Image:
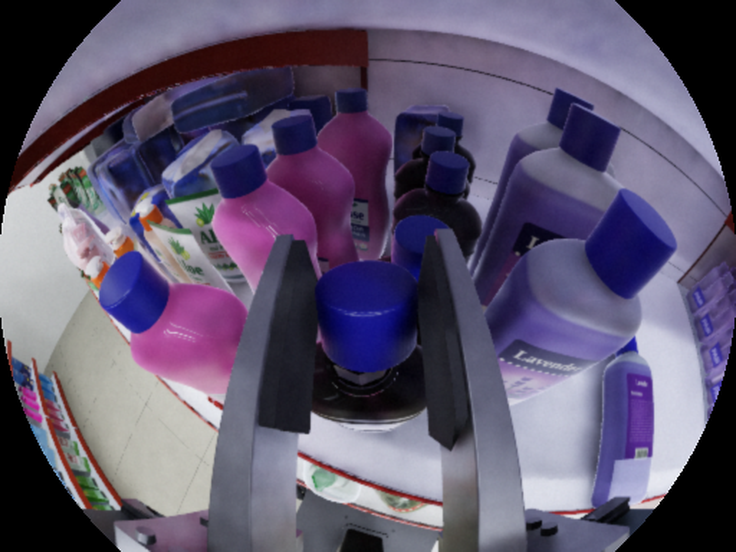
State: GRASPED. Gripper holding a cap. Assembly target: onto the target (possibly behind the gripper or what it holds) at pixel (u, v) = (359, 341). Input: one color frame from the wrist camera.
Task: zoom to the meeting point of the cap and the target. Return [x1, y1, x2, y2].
[260, 230, 460, 430]
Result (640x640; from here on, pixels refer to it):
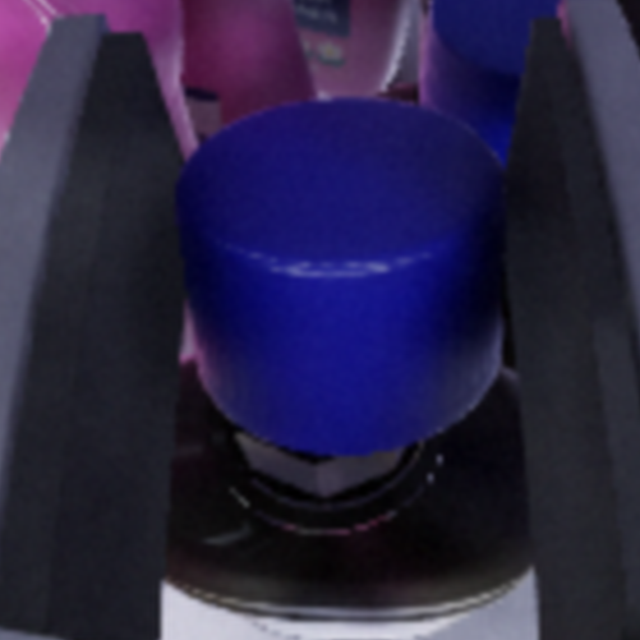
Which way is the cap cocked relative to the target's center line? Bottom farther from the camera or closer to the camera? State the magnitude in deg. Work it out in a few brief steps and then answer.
If it were straight, the cap would be seen about 24° from end-on
It's seen about 47° from end-on
Its upper end leans 47 - 24 = 23° farther from the camera, so its bottom points closer to the camera
=> 23 degrees closer
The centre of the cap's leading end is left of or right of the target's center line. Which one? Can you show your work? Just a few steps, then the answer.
Bottom at [348, 339], target at [318, 357]
Gap along the axis ≈ 8.9 mm
Pushed straight on, it lands at [350, 374]
Its miss has a component of 30.4 px right
Scale that way ≈ 9.65 px/mm
Offset = 30.4 / 9.65 = 3.2 mm
=> right
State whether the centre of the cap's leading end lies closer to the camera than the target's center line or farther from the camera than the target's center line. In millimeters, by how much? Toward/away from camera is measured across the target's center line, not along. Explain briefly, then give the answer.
Bottom at [348, 339], target at [318, 357]
Gap along the axis ≈ 8.9 mm
Pushed straight on, it lands at [350, 374]
Its miss has a component of 20.2 px closer to the camera
Scale that way ≈ 8.82 px/mm
Offset = 20.2 / 8.82 = 2.3 mm
=> 2.3 mm closer
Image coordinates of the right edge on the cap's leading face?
[497, 324]
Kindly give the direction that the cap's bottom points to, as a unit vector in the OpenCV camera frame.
[0.04, 0.87, 0.49]
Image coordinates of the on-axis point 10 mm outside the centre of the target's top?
[312, 315]
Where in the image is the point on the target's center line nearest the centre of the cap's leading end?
[312, 321]
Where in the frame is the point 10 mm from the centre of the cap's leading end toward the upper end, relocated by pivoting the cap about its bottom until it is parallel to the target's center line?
[345, 290]
